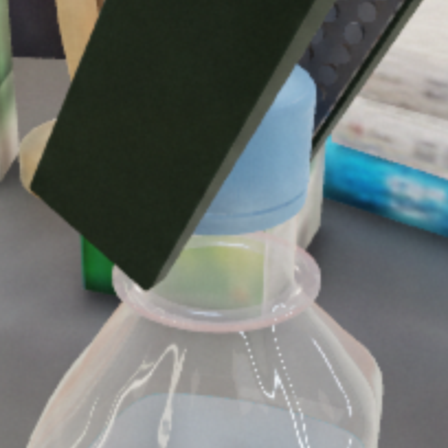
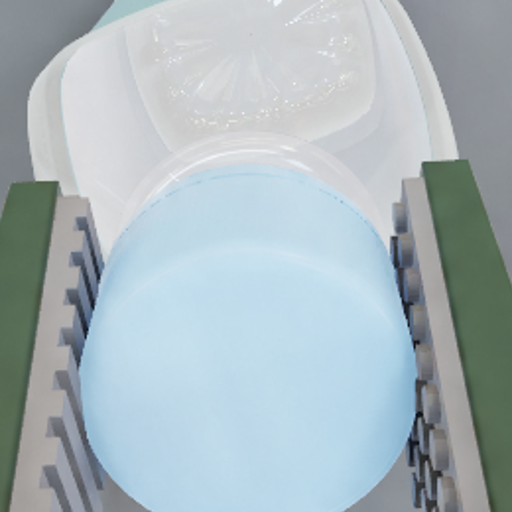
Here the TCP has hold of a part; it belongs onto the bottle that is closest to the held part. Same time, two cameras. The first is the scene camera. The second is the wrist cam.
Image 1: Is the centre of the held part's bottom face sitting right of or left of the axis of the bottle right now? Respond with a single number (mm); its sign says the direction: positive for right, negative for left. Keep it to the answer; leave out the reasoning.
-2
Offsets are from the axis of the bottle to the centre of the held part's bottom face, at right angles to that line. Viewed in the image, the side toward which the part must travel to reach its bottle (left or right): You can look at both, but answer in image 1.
Right
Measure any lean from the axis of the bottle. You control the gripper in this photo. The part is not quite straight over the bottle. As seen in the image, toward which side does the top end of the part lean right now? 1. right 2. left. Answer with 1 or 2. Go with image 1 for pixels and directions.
1
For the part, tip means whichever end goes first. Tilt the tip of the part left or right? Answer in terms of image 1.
Right
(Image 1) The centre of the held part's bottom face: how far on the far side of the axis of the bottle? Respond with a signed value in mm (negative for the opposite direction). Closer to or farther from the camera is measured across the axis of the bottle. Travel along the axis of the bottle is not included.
1
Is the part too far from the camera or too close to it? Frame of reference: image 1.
Too far from the camera, by 1 mm.
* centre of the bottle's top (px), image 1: [217, 270]
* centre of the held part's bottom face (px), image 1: [206, 188]
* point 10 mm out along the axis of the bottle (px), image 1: [218, 214]
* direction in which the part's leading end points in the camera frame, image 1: [-0.09, 0.84, 0.54]
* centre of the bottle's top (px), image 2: [250, 266]
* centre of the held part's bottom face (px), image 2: [249, 299]
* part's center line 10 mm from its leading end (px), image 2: [249, 349]
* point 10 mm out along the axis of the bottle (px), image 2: [250, 303]
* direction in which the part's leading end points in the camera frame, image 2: [-0.03, -0.30, 0.95]
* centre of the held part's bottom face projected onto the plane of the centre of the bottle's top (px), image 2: [249, 248]
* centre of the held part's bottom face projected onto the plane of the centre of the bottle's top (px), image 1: [205, 266]
